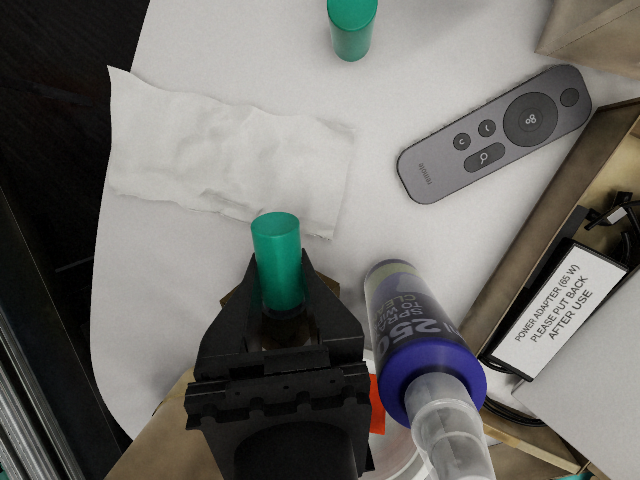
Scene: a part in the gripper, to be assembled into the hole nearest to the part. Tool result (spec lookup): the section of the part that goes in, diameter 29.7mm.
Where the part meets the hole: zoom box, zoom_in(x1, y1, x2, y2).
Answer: zoom_in(230, 190, 370, 330)
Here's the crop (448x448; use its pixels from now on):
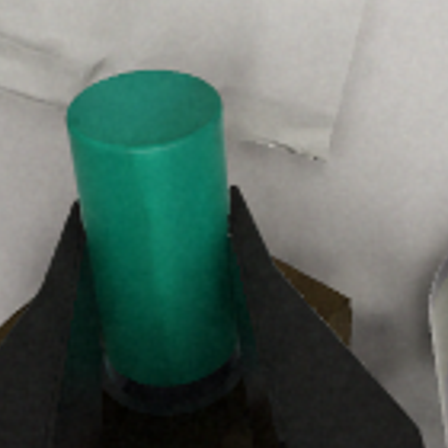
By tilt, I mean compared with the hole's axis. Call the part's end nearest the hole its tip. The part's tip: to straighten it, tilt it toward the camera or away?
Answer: Away, by 8°.
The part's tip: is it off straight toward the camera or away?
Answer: Toward, by 8°.
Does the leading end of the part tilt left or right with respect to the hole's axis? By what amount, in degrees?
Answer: left, 1°
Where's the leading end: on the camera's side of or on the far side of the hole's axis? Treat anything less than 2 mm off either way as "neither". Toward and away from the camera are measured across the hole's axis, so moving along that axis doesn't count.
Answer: neither
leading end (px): (171, 338)
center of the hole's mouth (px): (172, 347)
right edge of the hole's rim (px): (239, 335)
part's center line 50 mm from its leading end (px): (148, 149)
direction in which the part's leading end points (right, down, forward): [0.03, 0.83, 0.56]
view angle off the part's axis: 47°
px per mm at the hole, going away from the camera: 3.6
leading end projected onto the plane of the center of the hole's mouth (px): (173, 349)
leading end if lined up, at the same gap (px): (171, 337)
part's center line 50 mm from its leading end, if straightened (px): (145, 172)
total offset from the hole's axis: 0.4 mm
